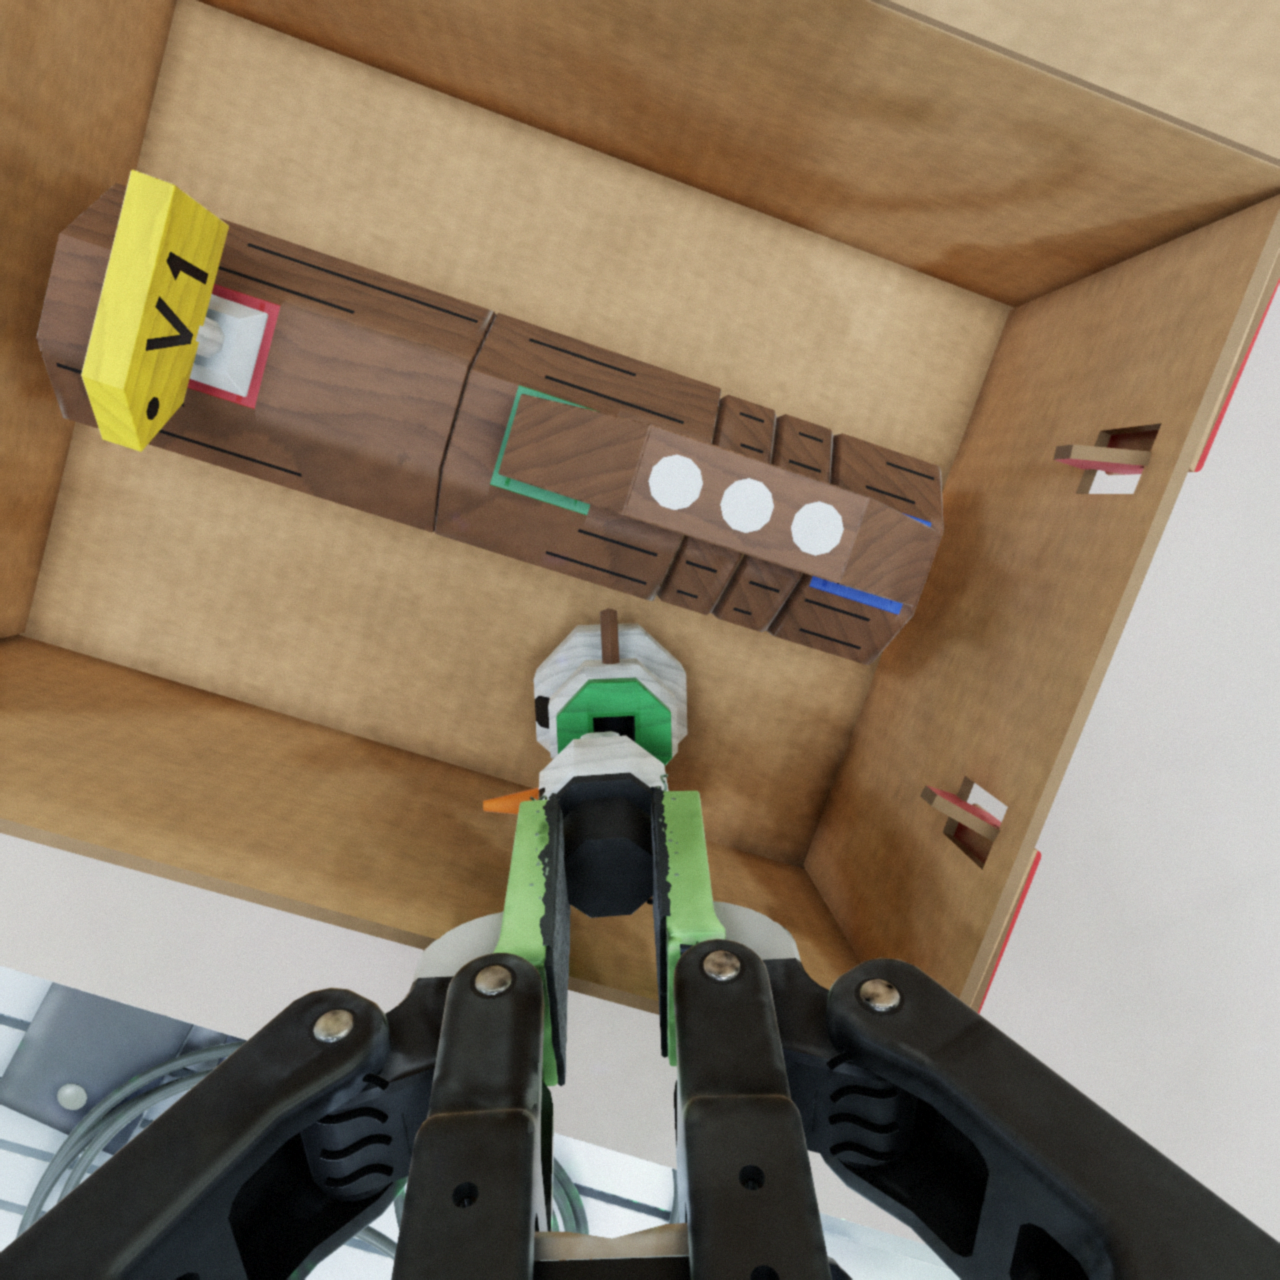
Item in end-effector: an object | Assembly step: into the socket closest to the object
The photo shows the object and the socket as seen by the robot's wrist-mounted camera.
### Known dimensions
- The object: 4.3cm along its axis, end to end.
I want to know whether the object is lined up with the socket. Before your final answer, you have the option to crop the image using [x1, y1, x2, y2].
[470, 660, 650, 840]
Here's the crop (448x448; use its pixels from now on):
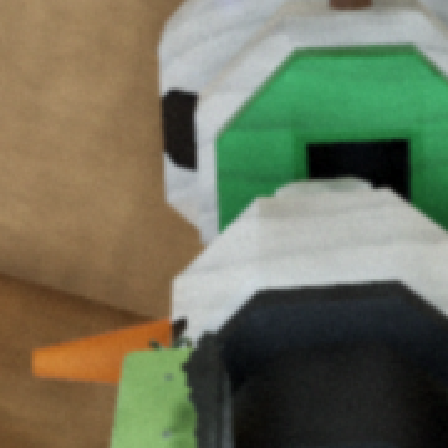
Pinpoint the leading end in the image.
(325, 206)
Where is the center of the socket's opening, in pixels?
(360, 194)
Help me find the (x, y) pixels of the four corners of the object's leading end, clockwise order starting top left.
(283, 175), (362, 169), (366, 236), (288, 242)
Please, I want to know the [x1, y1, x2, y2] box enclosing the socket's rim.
[298, 135, 420, 254]
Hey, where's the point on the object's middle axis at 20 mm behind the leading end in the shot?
(333, 345)
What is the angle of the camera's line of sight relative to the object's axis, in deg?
32
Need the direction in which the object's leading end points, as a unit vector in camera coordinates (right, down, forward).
[-0.07, -0.44, 0.90]
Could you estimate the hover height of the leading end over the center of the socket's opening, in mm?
5.4
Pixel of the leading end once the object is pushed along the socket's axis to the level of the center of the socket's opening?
(324, 189)
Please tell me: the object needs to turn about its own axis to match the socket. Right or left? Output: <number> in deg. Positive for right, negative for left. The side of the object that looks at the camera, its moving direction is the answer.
1
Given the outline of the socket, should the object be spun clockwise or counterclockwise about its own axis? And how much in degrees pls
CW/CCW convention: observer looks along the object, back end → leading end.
1 degree clockwise
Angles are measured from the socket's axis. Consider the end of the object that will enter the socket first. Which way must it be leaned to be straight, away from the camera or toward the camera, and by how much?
Away from the camera, 17°
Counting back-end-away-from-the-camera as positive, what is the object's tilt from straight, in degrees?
17 degrees
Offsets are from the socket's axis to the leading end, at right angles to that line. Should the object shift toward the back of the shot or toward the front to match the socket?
Toward the back
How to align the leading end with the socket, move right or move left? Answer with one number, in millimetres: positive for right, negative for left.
3.1
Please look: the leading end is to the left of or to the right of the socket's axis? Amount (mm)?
3.1 mm left
